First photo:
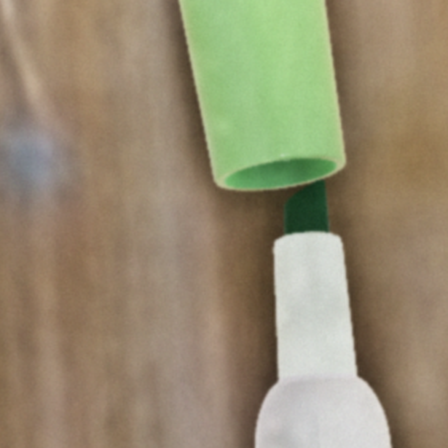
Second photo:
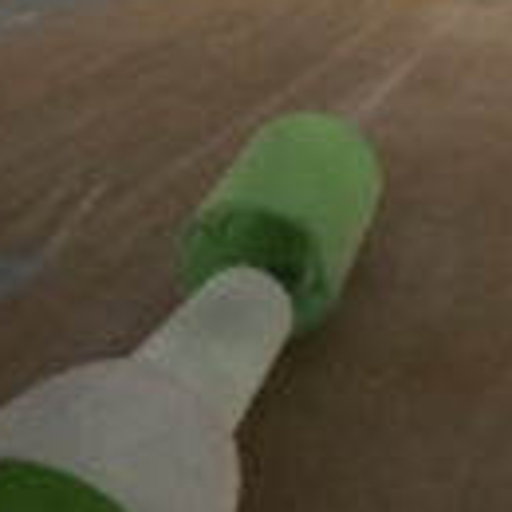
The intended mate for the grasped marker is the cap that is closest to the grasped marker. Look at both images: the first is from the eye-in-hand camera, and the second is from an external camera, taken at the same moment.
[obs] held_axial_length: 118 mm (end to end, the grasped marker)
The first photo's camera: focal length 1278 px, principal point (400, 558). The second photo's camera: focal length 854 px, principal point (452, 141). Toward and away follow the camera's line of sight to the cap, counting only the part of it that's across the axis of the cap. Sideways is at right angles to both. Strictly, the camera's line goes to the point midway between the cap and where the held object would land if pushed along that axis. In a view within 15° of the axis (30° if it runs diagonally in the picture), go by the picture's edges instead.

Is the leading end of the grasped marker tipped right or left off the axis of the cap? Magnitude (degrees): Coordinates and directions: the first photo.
right, 5°
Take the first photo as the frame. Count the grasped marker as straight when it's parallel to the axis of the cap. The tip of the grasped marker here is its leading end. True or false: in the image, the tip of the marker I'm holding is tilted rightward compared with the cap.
True
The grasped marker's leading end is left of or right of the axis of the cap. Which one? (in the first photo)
right
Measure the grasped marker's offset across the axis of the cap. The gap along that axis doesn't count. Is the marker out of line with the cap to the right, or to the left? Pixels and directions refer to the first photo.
right
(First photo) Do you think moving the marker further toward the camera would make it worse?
Yes
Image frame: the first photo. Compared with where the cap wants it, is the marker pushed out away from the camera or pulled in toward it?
Pulled in
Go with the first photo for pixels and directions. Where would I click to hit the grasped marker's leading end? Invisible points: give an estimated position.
(310, 180)
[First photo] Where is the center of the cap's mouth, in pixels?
(280, 173)
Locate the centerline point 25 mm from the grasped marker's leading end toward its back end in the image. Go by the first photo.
(326, 395)
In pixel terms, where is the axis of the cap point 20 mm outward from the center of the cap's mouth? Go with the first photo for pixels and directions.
(308, 342)
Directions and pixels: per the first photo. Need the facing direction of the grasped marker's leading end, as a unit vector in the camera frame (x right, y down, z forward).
[-0.07, -1.00, -0.06]
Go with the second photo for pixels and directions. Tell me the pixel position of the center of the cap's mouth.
(255, 274)
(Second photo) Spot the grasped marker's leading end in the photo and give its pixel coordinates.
(286, 271)
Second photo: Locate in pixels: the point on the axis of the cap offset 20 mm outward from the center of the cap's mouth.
(176, 408)
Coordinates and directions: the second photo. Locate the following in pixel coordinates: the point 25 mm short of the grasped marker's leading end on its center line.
(155, 447)
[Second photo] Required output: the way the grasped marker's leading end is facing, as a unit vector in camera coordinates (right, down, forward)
[0.16, -0.31, 0.94]
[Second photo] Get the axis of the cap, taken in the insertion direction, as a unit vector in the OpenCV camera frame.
[0.07, -0.34, 0.94]
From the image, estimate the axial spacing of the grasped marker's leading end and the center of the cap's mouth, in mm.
1.7 mm
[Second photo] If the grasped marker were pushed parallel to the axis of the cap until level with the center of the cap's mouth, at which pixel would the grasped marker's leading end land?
(290, 262)
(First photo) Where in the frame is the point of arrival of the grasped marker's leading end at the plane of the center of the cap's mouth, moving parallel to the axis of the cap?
(308, 166)
